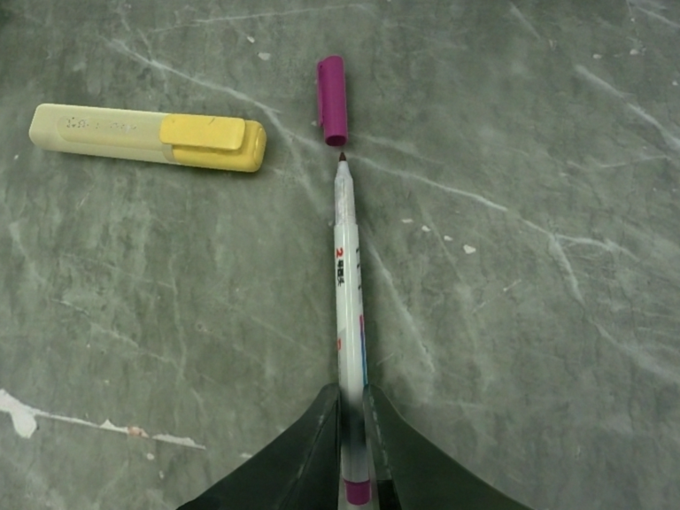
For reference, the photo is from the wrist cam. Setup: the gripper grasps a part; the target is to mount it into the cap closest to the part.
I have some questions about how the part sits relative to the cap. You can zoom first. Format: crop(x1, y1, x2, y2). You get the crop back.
crop(280, 80, 410, 210)
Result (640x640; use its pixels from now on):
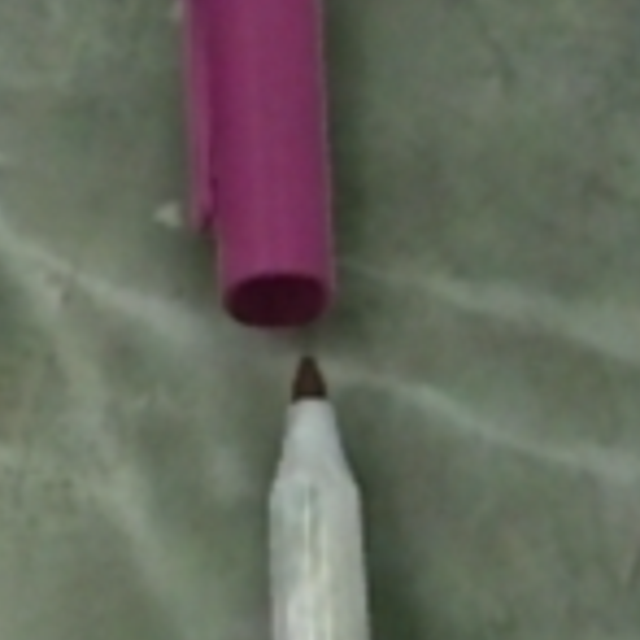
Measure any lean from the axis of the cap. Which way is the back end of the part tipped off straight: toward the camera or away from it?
The back end is tipped toward the camera.
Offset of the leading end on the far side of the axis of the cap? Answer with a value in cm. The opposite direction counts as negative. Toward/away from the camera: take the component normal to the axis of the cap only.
-0.45
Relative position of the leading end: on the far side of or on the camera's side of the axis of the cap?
camera's side
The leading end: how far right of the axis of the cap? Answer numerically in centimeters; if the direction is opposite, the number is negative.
0.25
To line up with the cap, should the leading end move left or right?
left
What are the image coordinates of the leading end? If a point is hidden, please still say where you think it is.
(307, 356)
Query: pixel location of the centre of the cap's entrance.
(277, 301)
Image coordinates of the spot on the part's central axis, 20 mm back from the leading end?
(317, 559)
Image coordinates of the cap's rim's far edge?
(279, 327)
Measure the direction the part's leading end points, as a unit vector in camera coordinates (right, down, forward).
[-0.04, -0.98, 0.22]
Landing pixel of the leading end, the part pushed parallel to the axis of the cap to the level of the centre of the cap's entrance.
(302, 274)
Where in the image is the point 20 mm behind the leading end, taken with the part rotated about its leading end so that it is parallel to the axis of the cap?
(320, 564)
